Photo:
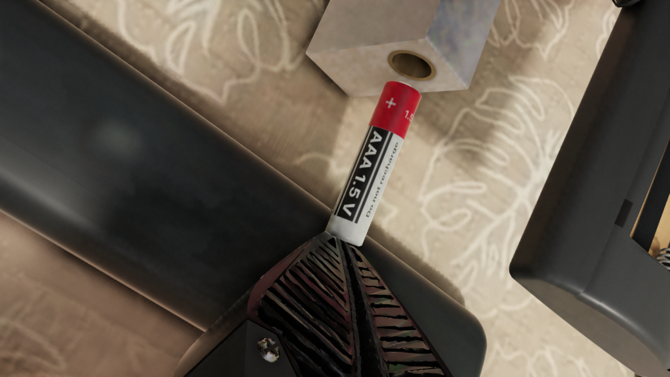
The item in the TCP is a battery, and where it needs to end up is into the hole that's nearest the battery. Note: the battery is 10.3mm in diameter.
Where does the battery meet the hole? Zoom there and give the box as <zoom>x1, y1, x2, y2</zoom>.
<zoom>290, 10, 510, 230</zoom>
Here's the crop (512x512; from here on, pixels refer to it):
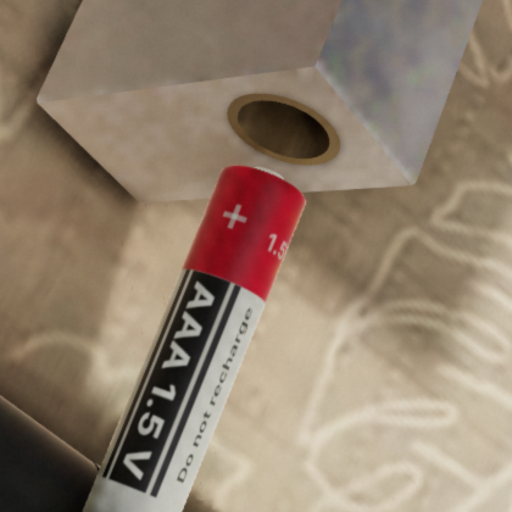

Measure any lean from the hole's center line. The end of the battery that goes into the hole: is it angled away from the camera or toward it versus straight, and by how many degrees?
Toward the camera, 13.9°

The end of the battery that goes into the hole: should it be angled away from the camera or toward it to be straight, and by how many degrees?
Away from the camera, 13.9°

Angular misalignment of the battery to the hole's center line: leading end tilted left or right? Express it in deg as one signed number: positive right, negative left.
0.1

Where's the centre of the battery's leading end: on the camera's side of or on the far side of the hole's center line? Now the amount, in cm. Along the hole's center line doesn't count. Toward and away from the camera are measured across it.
camera's side, 0.4 cm
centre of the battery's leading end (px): [268, 173]
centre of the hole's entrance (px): [283, 130]
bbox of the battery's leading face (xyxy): [227, 154, 310, 192]
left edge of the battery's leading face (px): [227, 157]
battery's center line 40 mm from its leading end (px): [136, 500]
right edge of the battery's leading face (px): [310, 190]
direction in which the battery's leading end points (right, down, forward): [0.38, -0.92, 0.08]

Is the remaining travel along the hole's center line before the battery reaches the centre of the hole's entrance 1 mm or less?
no
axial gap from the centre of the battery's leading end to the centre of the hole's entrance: 0.8 cm
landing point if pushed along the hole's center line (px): [292, 115]
